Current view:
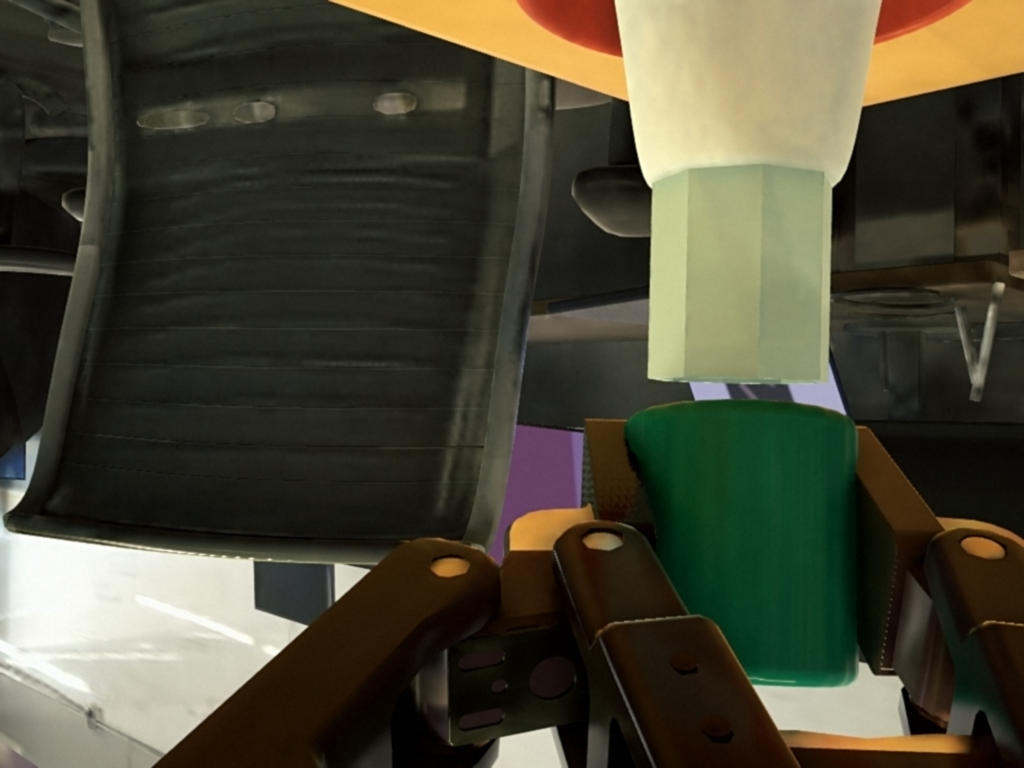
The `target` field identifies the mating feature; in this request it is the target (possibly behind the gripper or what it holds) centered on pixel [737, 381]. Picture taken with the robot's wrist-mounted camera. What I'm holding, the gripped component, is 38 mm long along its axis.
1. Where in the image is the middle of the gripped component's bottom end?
(738, 420)

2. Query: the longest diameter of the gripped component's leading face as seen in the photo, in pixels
232

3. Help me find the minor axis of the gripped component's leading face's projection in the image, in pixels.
45

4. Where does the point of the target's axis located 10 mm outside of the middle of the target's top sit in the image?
(736, 442)

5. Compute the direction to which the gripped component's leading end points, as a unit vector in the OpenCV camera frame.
[0.05, -0.97, 0.22]

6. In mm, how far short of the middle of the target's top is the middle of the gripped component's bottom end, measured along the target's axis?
6.4 mm

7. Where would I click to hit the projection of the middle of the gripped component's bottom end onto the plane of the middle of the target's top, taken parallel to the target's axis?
(738, 378)

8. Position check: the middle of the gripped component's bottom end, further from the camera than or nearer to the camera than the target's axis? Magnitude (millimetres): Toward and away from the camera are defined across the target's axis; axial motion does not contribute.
Hard to tell from this view: probably between 16.0 mm nearer and 3.0 mm further. I'd look again from closer, or from another side.

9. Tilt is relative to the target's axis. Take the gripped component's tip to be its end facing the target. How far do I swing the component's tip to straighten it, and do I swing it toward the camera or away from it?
11.4°, toward the camera

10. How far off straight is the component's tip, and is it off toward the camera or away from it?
11.4°, away from the camera

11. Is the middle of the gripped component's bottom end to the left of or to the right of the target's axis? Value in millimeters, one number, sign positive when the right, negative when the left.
0.2

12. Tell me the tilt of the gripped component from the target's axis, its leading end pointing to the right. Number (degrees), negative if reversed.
-0.8

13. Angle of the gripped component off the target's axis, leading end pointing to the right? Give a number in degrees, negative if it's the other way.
-0.8
